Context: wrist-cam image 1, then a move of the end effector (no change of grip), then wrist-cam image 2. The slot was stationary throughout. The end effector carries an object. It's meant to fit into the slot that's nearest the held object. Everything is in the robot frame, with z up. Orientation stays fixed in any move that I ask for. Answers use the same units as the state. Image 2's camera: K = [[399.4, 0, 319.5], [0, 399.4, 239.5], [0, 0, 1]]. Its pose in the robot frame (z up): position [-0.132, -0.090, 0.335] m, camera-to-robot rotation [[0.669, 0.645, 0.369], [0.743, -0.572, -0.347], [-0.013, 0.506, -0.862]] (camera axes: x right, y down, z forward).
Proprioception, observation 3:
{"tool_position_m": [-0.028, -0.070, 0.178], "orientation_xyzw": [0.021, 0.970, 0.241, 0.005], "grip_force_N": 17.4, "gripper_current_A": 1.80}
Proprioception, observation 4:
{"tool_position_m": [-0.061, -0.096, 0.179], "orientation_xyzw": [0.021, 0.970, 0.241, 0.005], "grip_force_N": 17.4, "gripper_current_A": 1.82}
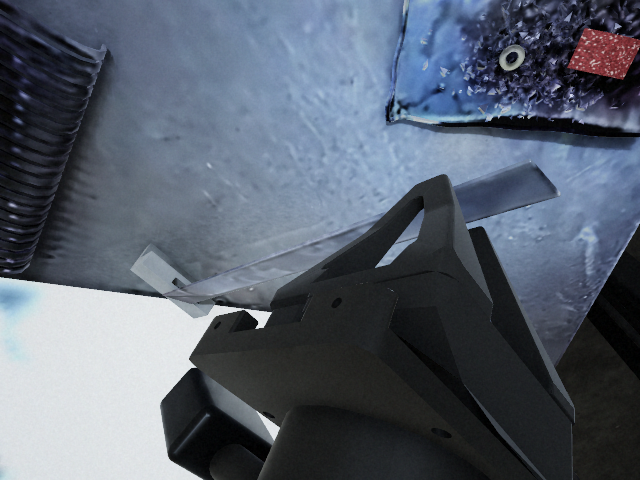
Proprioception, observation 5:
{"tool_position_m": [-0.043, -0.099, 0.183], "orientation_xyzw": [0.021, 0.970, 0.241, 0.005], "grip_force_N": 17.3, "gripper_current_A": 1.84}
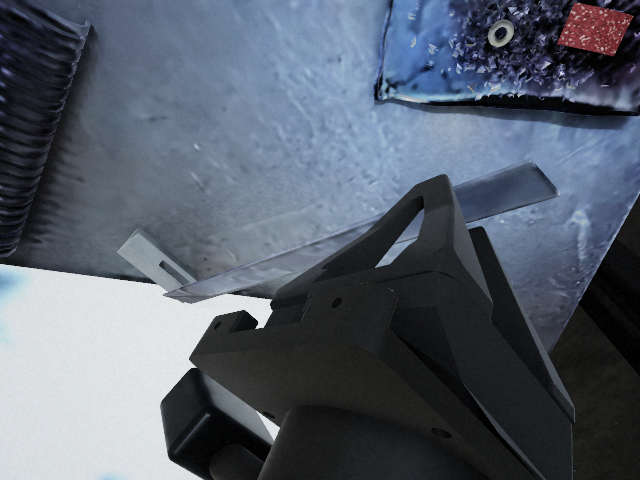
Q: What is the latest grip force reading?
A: 17.3 N

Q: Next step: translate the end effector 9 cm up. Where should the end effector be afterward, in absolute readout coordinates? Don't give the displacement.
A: [-0.043, -0.099, 0.273]

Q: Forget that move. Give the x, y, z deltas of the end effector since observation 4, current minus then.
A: [0.018, -0.003, 0.004]

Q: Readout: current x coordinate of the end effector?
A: -0.043 m
